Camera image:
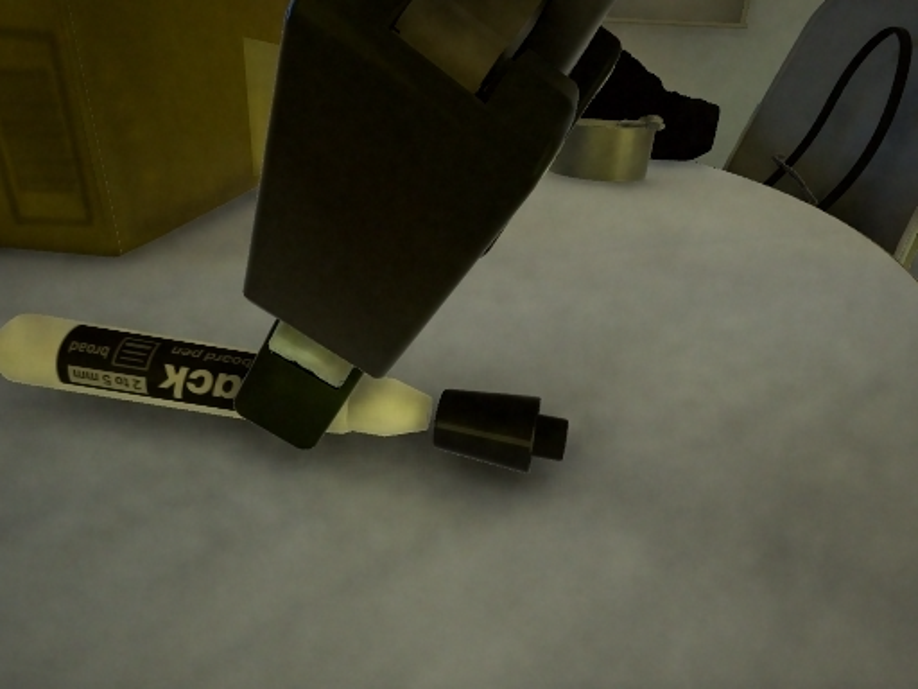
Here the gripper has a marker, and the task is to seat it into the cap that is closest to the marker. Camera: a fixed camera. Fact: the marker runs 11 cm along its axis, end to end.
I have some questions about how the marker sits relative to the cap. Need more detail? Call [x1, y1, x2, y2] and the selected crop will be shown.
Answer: [310, 330, 490, 510]
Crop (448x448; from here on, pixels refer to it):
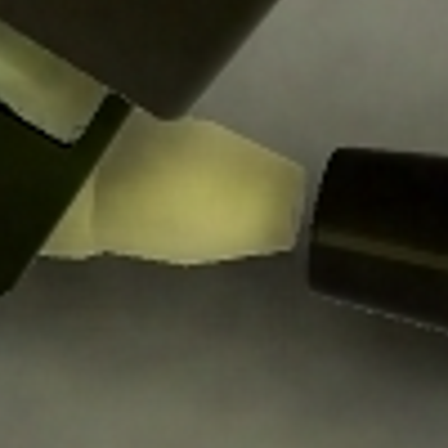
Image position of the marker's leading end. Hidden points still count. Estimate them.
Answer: (298, 209)
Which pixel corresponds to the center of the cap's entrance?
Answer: (330, 220)
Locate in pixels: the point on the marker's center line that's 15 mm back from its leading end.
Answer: (151, 185)
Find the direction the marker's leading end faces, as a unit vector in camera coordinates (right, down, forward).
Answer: [0.98, 0.15, -0.09]
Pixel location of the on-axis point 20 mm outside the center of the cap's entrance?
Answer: (139, 186)
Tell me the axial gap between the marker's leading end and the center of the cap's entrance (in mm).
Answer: 3.4 mm
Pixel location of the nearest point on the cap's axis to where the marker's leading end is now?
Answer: (296, 214)
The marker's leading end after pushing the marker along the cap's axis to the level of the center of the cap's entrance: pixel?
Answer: (331, 215)
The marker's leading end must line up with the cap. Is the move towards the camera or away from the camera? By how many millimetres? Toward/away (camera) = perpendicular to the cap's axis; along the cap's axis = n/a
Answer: Can't tell exactly from this view: somewhere between 9.0 mm towards and 2.0 mm away. A closer look or another angle would help.
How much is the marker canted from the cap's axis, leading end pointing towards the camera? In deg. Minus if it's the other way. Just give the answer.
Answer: -5.3
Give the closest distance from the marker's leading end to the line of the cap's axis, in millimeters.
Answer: 0.6 mm
